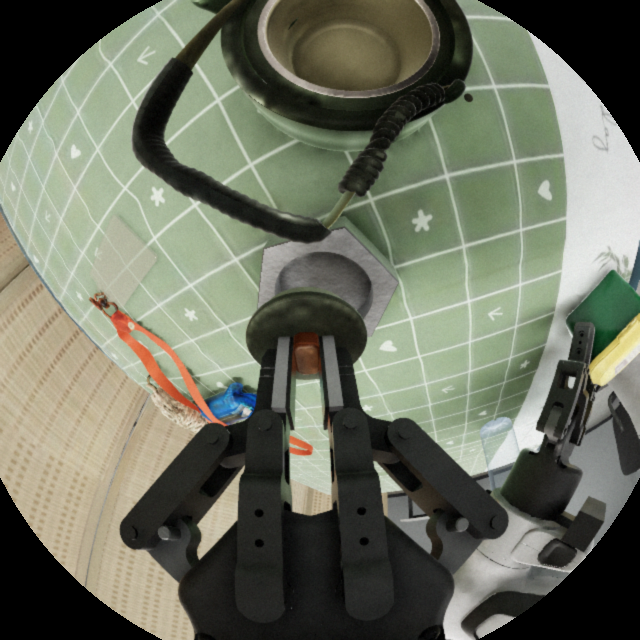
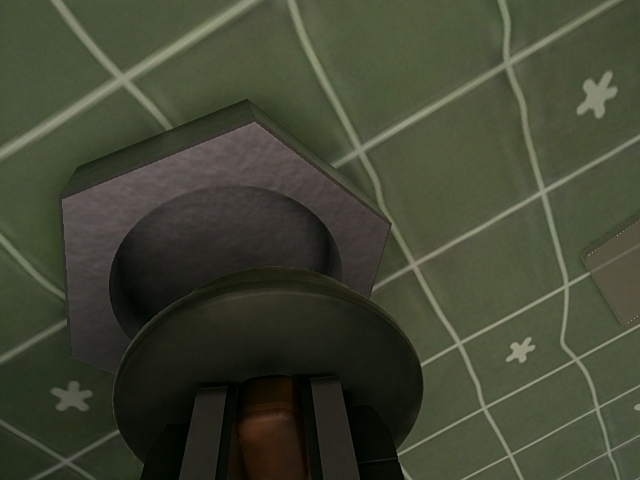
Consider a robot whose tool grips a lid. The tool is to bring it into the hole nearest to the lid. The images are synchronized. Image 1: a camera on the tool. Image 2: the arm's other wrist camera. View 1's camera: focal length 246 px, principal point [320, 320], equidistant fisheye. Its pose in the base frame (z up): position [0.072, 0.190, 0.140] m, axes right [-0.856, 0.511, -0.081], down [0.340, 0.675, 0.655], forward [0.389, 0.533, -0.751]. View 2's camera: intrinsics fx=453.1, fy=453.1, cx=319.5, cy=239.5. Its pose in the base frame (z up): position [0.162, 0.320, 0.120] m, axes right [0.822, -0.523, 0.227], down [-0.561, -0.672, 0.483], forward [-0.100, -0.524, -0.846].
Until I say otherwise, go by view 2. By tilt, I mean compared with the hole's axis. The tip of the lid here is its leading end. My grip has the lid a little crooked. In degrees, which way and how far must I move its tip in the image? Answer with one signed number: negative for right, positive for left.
7°
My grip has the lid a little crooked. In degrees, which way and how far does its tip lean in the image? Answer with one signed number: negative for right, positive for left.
-7°
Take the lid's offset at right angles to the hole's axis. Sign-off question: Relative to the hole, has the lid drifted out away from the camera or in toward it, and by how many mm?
Out away from the camera, 1 mm
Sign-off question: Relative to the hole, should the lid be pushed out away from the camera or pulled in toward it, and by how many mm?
In toward the camera, 1 mm
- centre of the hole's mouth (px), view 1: [323, 297]
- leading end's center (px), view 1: [306, 325]
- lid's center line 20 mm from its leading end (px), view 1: [306, 355]
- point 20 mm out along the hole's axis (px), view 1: [320, 318]
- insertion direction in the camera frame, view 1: [0.08, -0.65, 0.75]
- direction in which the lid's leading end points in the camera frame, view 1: [-0.05, -0.67, 0.75]
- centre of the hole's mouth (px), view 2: [232, 290]
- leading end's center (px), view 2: [273, 360]
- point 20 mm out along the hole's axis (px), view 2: [238, 341]
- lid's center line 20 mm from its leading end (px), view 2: [274, 439]
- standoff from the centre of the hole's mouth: 27 mm
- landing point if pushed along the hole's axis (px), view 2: [259, 289]
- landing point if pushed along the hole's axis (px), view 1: [311, 295]
